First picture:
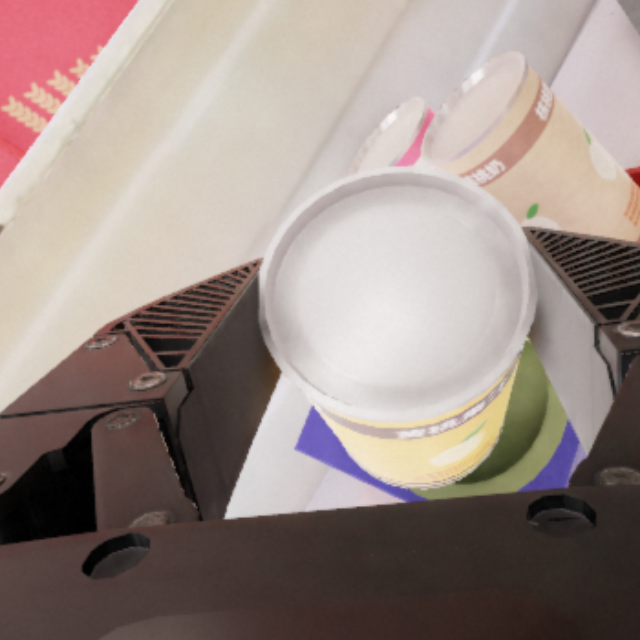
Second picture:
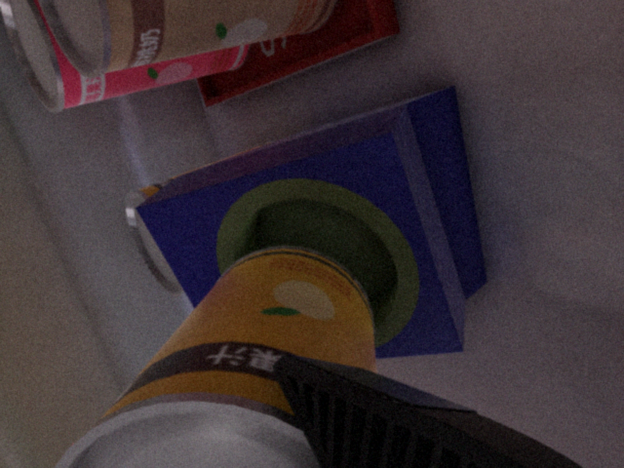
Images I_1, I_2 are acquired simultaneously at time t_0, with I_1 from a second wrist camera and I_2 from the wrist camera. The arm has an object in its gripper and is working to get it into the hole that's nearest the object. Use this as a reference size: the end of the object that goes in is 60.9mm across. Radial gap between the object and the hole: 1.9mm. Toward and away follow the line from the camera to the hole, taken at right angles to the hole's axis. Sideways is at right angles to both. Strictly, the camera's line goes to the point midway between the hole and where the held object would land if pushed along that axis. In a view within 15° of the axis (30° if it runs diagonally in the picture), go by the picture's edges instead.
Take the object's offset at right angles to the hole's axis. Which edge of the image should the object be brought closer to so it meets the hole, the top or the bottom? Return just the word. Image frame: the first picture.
top

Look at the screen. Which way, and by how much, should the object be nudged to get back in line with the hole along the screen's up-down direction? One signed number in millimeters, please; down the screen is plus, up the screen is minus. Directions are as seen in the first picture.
-8.7 mm

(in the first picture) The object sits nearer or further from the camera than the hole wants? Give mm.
Further, 5.2 mm.

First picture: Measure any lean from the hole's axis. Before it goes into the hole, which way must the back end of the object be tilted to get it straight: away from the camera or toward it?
The back end must be tilted 16.0° away from the camera.

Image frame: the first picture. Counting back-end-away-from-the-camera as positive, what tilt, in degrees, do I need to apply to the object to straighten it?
16.0 degrees

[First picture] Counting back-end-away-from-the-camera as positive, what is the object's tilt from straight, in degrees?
-16.0 degrees

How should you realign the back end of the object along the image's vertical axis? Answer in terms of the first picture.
Tilt it down

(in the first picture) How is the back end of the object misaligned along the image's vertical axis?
Tilted up
